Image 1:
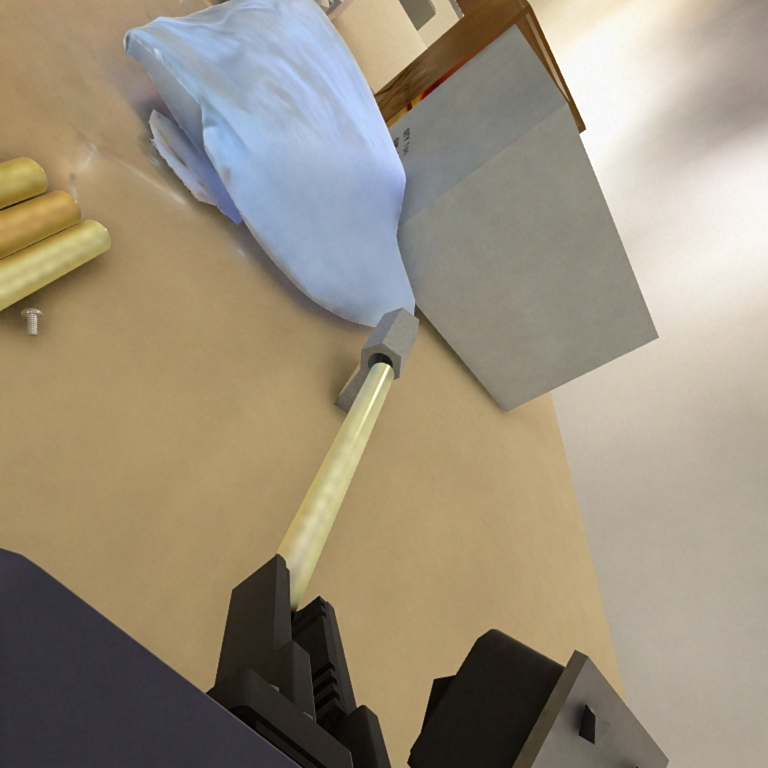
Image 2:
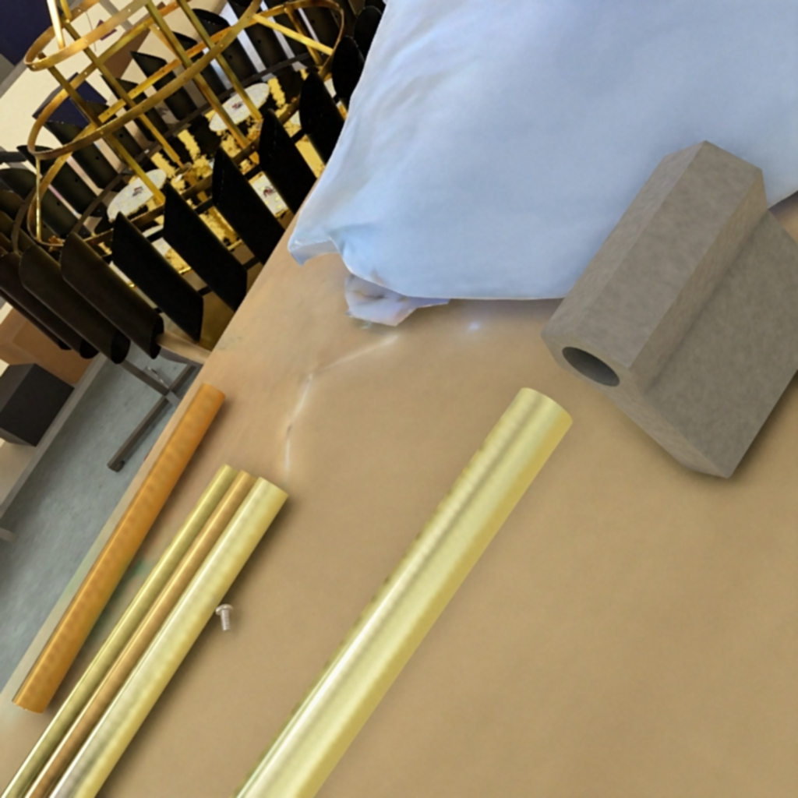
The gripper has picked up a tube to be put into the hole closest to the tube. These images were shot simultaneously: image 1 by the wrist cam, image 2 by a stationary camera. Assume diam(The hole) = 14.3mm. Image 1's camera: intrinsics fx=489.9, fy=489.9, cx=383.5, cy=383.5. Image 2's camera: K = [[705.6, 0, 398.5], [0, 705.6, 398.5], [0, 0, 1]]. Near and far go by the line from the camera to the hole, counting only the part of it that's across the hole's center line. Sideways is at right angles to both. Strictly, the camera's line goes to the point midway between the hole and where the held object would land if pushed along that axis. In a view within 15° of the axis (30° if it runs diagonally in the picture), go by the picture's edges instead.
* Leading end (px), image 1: (382, 373)
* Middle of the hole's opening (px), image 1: (380, 364)
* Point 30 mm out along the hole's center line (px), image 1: (365, 391)
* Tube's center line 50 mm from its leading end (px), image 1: (357, 427)
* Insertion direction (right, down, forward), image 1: [0.24, -0.49, 0.84]
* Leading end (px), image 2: (546, 406)
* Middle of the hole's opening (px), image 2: (590, 366)
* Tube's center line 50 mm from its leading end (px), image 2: (406, 604)
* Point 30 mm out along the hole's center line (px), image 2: (514, 478)
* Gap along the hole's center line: 14 mm
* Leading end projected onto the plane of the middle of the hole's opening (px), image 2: (582, 353)
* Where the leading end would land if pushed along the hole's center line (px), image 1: (388, 361)
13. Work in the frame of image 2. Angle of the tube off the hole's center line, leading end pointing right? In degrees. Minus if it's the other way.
0.7
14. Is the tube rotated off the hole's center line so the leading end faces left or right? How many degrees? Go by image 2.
Right, 0.7 deg
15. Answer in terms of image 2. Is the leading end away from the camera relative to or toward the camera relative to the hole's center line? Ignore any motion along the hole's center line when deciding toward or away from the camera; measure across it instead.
Toward
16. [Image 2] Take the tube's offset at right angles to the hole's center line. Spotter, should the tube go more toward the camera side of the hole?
No
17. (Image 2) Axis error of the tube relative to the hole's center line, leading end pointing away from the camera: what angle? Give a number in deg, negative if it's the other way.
1.4
